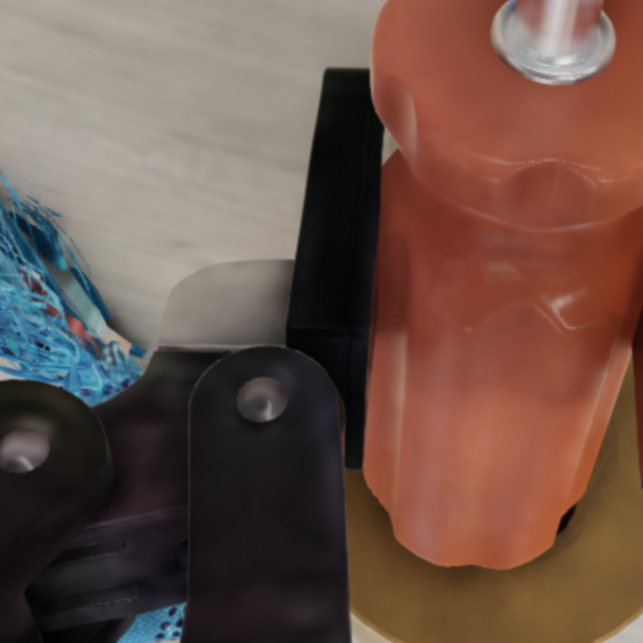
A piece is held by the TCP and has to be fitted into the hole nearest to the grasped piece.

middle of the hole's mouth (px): (494, 441)
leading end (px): (473, 477)
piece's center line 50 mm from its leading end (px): (509, 270)
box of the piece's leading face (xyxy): [375, 391, 571, 572]
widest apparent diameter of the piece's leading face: 197 px
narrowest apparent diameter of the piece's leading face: 179 px
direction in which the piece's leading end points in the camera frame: [-0.05, 0.60, 0.80]
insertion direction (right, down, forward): [-0.02, 0.40, 0.92]
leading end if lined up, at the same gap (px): (496, 431)
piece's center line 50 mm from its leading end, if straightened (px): (495, 371)
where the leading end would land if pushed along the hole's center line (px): (471, 486)

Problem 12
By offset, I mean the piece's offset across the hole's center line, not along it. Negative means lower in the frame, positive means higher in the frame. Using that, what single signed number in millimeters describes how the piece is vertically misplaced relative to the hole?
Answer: -6.3 mm

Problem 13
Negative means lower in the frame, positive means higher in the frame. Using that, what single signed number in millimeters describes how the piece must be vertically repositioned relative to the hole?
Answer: +6.3 mm

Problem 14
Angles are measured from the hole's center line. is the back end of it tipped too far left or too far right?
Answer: right

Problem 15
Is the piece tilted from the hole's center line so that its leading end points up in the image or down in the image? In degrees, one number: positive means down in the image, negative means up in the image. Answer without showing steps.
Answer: 13.2

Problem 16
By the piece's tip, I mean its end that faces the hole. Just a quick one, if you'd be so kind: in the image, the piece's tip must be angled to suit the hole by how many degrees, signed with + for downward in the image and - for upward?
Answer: -13.2°
